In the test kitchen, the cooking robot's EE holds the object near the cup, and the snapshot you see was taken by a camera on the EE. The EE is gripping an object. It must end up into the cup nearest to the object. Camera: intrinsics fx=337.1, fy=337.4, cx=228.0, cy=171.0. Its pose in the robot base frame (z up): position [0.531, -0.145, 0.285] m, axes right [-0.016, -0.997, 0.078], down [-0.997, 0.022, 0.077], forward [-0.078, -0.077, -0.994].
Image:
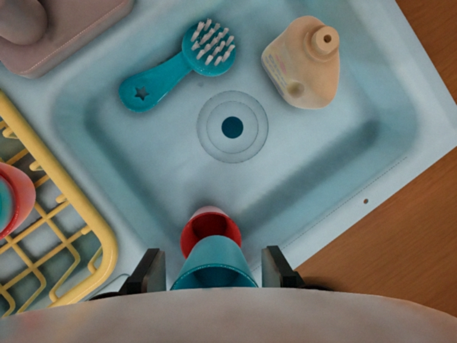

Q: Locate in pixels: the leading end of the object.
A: (216, 261)

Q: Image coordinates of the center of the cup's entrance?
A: (211, 242)

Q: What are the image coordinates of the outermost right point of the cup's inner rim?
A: (239, 238)

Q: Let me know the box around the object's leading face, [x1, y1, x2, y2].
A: [189, 235, 243, 287]

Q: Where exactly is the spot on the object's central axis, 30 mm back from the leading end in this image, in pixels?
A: (215, 285)

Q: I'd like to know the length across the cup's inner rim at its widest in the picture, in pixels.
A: 58 px

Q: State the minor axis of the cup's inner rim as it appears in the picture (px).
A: 55 px

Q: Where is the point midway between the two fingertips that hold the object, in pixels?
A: (214, 280)

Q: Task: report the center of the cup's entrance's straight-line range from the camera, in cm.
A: 23.5 cm

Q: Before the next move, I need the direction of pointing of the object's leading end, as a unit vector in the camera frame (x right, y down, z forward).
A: [-0.02, -0.13, 0.99]

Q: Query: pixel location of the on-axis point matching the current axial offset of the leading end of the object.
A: (212, 261)

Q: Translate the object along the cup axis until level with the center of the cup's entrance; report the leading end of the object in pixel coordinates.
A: (214, 242)

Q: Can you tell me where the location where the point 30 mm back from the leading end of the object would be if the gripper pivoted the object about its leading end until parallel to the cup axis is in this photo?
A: (219, 282)

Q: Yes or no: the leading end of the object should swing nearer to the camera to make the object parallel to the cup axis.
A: no

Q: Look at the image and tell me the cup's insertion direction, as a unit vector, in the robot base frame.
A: [0.00, 0.00, -1.00]

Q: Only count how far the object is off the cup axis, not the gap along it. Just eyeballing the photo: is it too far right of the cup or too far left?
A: It's too far right.

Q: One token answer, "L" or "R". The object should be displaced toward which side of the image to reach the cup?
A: L

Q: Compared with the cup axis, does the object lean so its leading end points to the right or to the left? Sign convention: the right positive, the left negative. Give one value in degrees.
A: +3

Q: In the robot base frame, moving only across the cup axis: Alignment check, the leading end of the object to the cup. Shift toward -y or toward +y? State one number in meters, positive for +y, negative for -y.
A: +0.0020

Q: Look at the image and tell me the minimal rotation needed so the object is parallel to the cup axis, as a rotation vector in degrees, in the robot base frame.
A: [3, 3, 0]

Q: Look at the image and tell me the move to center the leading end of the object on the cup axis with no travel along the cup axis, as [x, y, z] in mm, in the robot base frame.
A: [0.2, 2.0, 0.0]

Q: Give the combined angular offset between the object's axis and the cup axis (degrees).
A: 4 degrees
